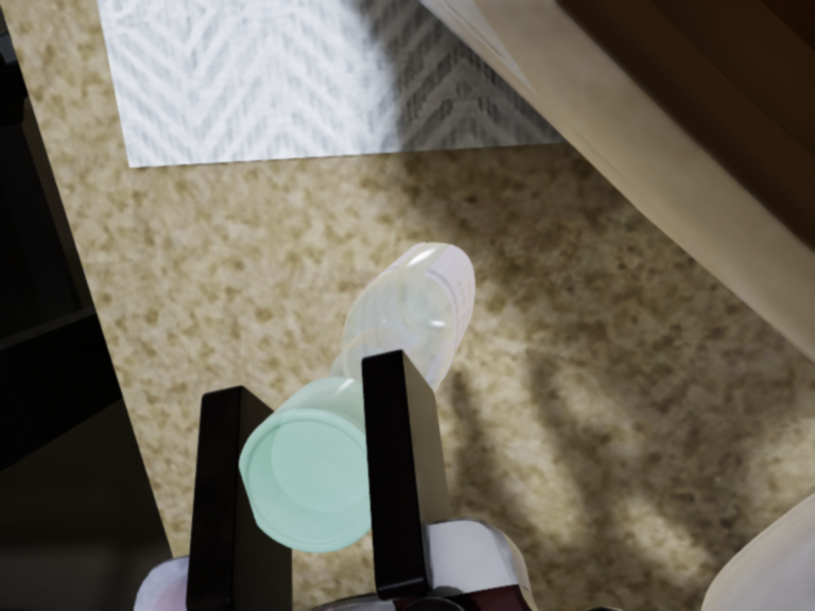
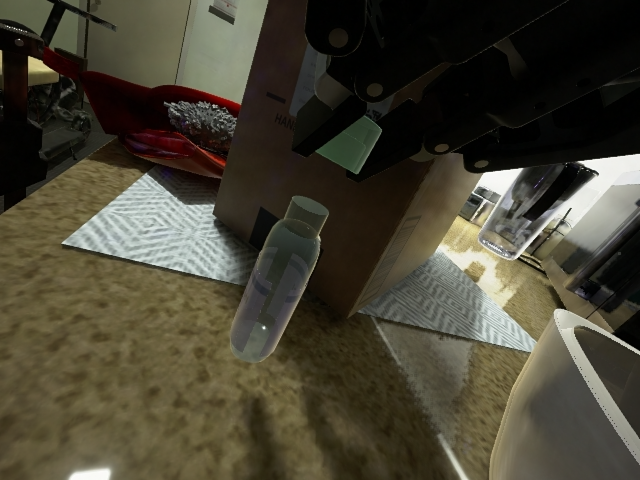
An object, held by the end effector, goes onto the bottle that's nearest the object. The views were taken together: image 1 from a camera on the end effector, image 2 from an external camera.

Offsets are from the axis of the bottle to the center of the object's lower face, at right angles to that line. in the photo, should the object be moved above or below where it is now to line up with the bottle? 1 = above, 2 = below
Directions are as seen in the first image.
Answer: 1
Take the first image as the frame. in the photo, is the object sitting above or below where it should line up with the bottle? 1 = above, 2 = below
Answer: 2
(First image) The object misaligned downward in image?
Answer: Yes
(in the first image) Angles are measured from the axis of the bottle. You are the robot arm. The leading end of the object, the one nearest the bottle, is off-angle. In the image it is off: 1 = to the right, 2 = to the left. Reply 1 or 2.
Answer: 2
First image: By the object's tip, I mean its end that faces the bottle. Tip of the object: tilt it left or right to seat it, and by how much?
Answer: Right by 5.1°
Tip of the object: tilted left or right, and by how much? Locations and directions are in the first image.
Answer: Left by 5.1°
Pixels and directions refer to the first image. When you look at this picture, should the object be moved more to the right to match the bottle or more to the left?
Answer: left
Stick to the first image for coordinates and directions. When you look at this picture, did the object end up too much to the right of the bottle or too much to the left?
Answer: right
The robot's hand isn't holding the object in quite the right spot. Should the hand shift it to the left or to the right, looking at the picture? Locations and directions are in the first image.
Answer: It should shift it to the left.
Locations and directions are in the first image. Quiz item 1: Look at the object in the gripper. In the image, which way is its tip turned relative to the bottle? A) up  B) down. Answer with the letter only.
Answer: B
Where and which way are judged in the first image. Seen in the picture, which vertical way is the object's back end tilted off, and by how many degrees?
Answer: Up, 6.9°
